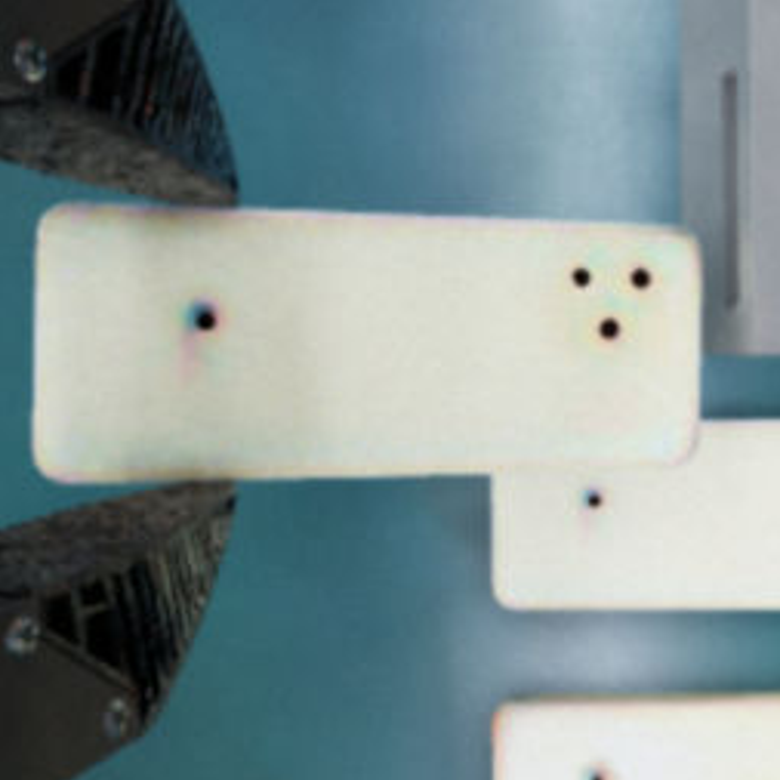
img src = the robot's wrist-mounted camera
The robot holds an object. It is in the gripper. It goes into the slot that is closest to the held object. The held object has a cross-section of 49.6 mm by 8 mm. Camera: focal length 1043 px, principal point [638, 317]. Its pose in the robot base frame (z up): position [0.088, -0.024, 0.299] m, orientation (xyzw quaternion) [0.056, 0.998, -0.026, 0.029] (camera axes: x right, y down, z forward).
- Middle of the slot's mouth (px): [730, 187]
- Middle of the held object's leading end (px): [696, 347]
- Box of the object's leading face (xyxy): [689, 236, 704, 459]
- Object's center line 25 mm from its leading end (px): [578, 346]
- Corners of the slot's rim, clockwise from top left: [722, 74], [736, 62], [739, 306], [724, 308]
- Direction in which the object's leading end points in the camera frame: [0.97, 0.02, 0.26]
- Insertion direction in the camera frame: [0.97, 0.01, 0.26]
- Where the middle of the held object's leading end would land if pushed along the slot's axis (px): [731, 347]
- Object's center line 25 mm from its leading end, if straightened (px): [578, 347]
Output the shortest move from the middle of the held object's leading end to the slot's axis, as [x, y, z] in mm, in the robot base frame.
[-3.6, -33.2, 0.6]
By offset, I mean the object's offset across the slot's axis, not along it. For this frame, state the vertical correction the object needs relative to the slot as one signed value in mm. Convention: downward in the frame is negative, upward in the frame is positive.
+33.3 mm
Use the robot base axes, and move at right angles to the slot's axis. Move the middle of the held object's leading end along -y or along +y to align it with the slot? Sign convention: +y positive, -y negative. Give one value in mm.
-33.2
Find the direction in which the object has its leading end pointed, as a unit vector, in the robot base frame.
[-0.94, 0.11, -0.32]
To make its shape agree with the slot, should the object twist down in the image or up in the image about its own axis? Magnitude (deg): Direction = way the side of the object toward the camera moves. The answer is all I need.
2 degrees up
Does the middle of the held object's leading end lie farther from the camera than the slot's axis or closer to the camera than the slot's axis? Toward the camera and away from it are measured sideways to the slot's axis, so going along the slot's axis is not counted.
Closer
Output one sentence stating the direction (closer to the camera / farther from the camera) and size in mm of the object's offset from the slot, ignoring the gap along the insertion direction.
The object is 2.8 mm closer to the camera.
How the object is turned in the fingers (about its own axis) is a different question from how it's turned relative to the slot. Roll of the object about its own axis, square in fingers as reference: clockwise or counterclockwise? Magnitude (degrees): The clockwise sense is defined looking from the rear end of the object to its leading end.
1 degree clockwise
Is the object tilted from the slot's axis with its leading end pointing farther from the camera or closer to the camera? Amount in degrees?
0 degrees
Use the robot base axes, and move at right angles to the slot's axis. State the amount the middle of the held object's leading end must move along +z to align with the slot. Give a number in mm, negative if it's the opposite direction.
0.6
